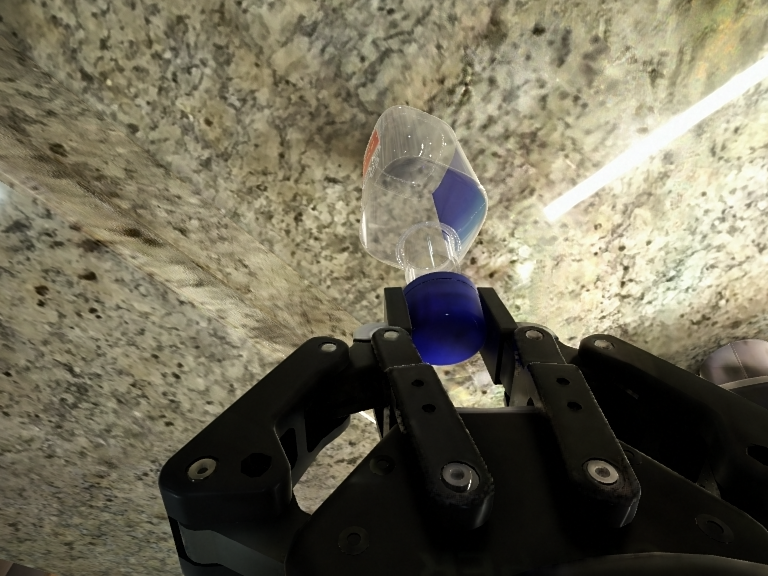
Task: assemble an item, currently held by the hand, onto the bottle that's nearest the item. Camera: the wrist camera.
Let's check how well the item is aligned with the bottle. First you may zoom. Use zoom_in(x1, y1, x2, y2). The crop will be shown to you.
zoom_in(370, 220, 530, 380)
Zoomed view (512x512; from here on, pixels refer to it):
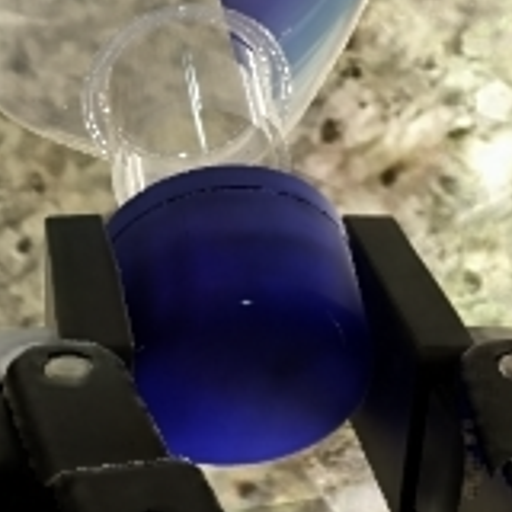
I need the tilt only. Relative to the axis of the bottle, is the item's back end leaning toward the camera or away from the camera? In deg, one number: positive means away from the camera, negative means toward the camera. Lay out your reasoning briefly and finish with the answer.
If it were straight, the item would be seen about 38° from end-on
It's seen about 46° from end-on
Its back end leans 46 - 38 = 8° away from the camera, so its leading end points toward the camera
=> 8
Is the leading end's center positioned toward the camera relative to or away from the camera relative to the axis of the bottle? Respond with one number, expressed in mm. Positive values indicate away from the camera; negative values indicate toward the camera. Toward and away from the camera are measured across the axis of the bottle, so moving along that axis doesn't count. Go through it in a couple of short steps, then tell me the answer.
Leading end at (218, 257), bottle at (201, 174)
Gap along the axis ≈ 26.2 mm
Pushed straight on, it lands at (196, 142)
Its miss has a component of 32.3 px toward the camera
Scale that way ≈ 5.87 px/mm
Offset = 32.3 / 5.87 = 5.5 mm
=> -5.5
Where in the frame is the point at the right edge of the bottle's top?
(290, 156)
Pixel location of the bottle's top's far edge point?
(214, 244)
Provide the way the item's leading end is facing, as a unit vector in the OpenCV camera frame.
[-0.03, -0.69, 0.72]
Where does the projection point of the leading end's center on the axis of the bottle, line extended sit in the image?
(223, 291)
